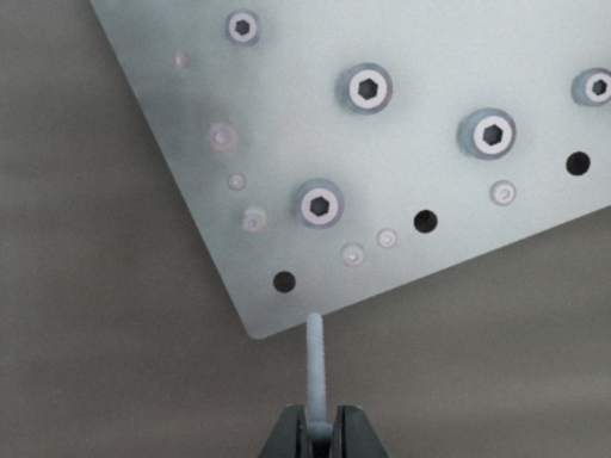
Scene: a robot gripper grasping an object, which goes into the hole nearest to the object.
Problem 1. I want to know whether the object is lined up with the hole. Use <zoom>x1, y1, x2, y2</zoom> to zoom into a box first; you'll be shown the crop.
<zoom>220, 220, 410, 410</zoom>
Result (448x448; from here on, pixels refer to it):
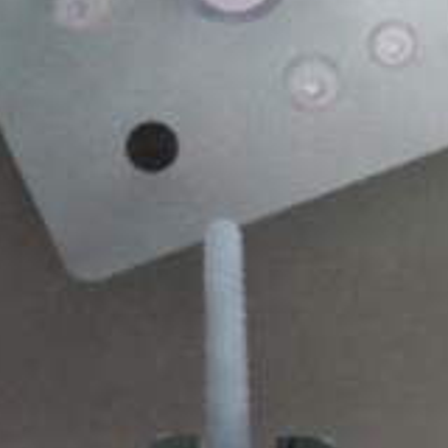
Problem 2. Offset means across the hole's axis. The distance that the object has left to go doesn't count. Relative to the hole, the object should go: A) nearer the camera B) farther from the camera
B
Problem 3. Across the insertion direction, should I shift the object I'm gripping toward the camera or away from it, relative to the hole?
I should shift it away from the camera.
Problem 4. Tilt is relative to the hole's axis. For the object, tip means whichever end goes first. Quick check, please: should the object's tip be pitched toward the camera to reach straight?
No
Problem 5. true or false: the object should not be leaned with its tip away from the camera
false
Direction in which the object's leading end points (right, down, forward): [0.00, -0.44, 0.90]
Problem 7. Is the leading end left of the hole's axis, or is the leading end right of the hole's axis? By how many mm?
Right, 7.1 mm
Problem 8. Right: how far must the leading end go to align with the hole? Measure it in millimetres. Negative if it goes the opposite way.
-7.1
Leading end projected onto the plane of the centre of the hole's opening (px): (215, 139)
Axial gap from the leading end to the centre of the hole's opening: 27.5 mm
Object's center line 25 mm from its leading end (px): (227, 420)
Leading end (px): (222, 231)
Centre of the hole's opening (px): (151, 147)
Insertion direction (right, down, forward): [-0.01, -0.23, 0.97]
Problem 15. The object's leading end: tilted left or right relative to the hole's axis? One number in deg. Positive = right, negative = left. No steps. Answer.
1
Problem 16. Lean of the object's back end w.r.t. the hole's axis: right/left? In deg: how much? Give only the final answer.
Left, 1 deg
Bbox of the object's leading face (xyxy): [203, 215, 241, 247]
